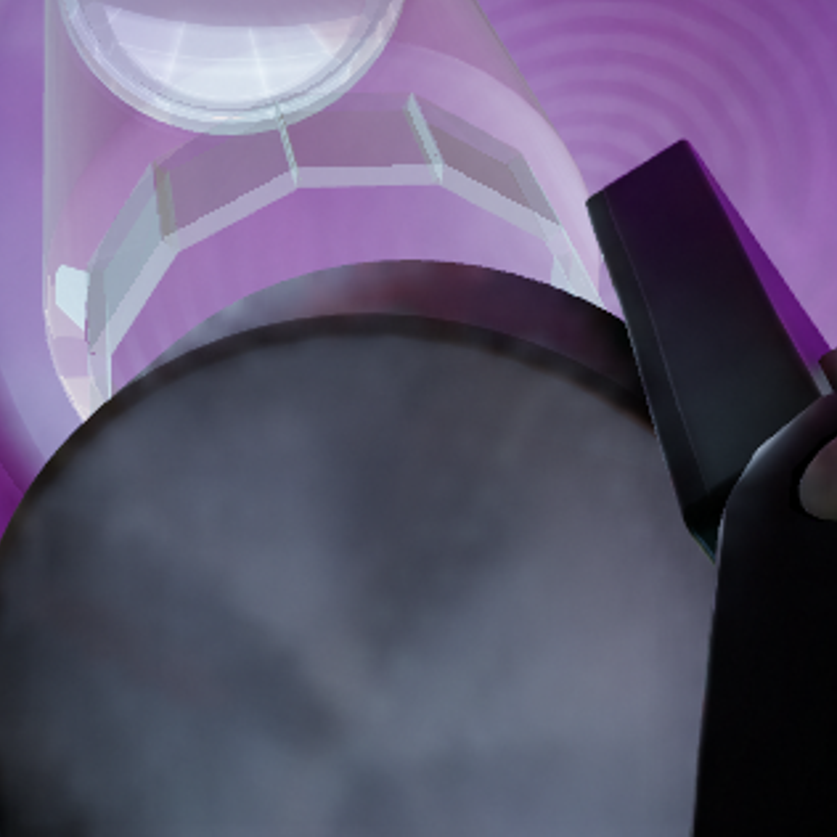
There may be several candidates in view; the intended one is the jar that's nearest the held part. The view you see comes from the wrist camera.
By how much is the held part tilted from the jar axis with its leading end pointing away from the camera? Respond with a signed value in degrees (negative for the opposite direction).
23
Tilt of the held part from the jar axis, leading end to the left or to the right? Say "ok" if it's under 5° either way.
right
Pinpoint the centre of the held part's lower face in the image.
(418, 627)
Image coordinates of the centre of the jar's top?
(353, 402)
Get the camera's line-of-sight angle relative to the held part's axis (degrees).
24°
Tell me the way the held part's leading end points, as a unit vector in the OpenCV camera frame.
[0.20, -0.21, 0.96]
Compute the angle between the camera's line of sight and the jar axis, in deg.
35°
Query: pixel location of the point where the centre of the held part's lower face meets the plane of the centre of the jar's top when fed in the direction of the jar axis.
(355, 403)
